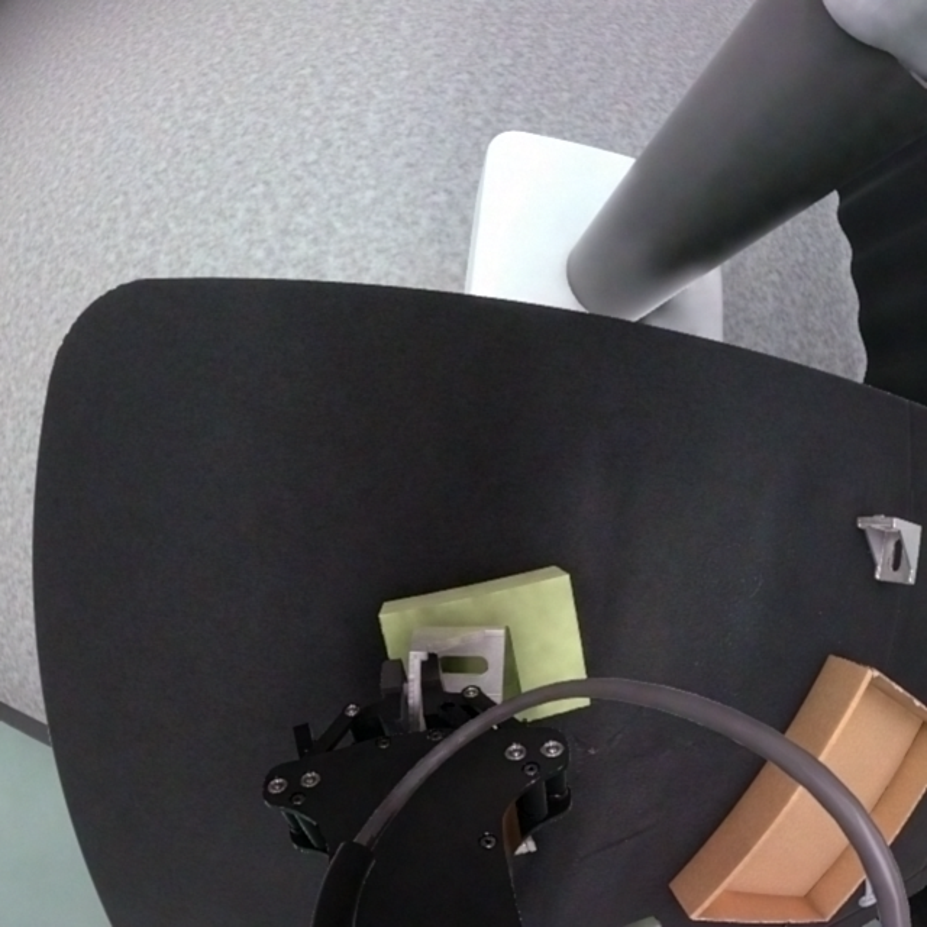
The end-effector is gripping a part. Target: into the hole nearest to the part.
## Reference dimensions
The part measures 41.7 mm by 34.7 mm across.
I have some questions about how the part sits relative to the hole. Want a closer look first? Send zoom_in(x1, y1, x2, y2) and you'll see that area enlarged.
zoom_in(350, 540, 590, 780)
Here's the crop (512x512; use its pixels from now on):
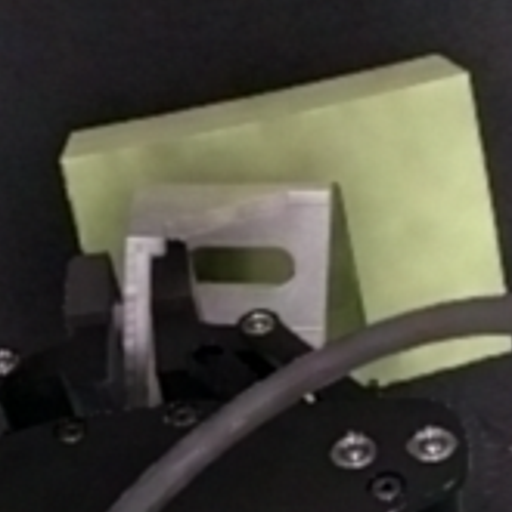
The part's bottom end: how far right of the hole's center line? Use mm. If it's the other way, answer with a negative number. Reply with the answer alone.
-4.8
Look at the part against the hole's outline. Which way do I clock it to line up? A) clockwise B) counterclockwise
B
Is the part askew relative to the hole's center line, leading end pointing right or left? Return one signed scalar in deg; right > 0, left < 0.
0
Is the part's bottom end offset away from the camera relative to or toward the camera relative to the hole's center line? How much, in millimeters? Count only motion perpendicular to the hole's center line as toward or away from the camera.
Toward, 7.2 mm
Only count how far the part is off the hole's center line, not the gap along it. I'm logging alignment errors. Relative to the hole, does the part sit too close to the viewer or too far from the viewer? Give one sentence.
It sits too close to the viewer.
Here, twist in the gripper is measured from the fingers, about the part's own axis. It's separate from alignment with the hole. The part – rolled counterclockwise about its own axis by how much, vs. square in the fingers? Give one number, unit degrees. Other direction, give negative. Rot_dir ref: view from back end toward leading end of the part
-12
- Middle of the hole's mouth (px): (254, 280)
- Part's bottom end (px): (227, 257)
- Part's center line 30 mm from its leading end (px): (234, 310)
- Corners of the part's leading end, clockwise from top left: (140, 238), (314, 240), (313, 275), (139, 273)
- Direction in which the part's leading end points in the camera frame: [-0.06, 0.08, 1.00]
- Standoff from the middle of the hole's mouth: 2.5 mm
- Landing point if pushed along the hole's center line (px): (226, 253)
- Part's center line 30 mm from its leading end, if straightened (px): (235, 313)
